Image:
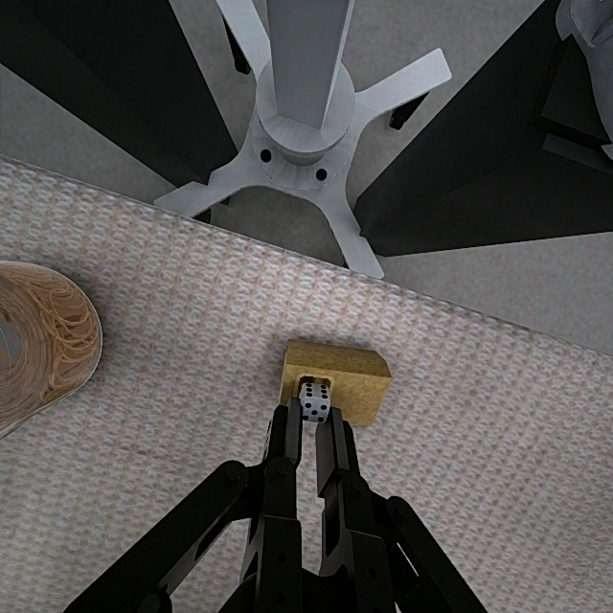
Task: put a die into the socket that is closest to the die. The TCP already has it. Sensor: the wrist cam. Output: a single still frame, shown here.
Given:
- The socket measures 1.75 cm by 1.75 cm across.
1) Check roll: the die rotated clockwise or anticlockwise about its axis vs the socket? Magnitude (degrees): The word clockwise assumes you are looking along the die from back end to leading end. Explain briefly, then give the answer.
Across its leading end, its midline runs from [300, 391] to [326, 394]
Matched to the socket, that would run from [300, 391] to [326, 394]
So it's rolled about 0°
=> 0°
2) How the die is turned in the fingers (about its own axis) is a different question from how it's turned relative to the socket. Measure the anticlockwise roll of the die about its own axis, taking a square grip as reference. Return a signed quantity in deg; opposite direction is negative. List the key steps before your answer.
Across its leading end, its midline runs from [300, 391] to [326, 394]
Square in the fingers, that would run from [300, 389] to [325, 396]
So it's rolled about 9° anticlockwise
=> 9
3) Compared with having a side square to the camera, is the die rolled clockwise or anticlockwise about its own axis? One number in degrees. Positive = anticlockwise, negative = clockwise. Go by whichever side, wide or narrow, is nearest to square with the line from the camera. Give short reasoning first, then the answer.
Across its leading end, its midline runs from [300, 391] to [326, 394]
Square to the camera, that would run from [300, 393] to [326, 392]
So it's rolled about 13° clockwise
=> -13
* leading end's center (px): [313, 393]
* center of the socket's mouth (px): [313, 388]
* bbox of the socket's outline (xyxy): [295, 375, 332, 401]
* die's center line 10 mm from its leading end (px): [314, 405]
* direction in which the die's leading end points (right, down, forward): [-0.02, -0.38, 0.93]
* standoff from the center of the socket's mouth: 3.1 mm
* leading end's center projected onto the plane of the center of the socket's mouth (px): [313, 389]
